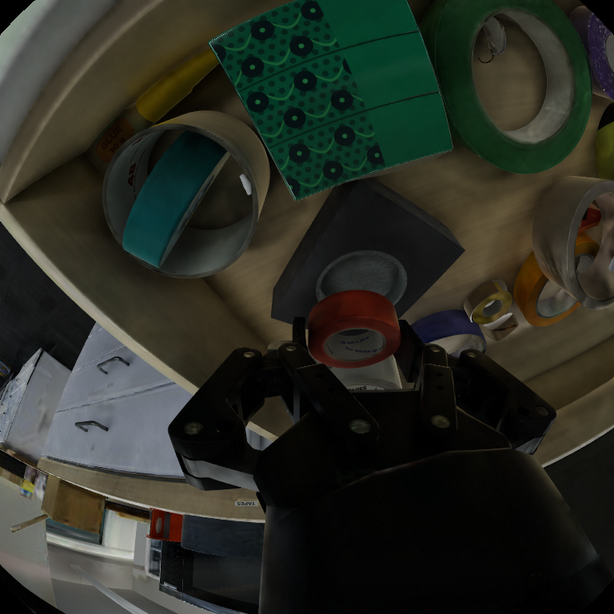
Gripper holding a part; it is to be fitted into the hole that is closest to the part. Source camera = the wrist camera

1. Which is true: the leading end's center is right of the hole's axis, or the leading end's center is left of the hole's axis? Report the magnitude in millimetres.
10.2 mm left
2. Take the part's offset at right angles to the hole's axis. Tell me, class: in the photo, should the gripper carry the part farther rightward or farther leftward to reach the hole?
It should carry it farther rightward.
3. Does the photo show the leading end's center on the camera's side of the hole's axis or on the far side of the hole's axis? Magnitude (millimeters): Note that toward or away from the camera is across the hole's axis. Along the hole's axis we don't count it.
6.0 mm to the far side
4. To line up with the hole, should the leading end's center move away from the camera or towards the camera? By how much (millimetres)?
6.0 mm towards
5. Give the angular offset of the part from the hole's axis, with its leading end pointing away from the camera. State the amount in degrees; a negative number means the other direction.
-3
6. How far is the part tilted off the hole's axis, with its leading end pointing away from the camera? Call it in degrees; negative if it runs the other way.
-3
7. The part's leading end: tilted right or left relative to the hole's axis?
right
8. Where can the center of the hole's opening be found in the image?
(362, 288)
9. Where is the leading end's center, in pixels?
(352, 320)
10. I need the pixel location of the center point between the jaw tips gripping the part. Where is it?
(350, 330)
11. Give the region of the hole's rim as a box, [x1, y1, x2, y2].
[319, 253, 403, 317]
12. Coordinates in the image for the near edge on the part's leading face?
(344, 290)
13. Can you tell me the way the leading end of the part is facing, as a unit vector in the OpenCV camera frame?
[0.02, -0.76, 0.66]
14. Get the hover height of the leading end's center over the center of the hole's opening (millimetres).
18.5
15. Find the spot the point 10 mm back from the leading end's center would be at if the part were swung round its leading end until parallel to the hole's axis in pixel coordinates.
(354, 332)
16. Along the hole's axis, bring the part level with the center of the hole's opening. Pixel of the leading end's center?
(348, 298)
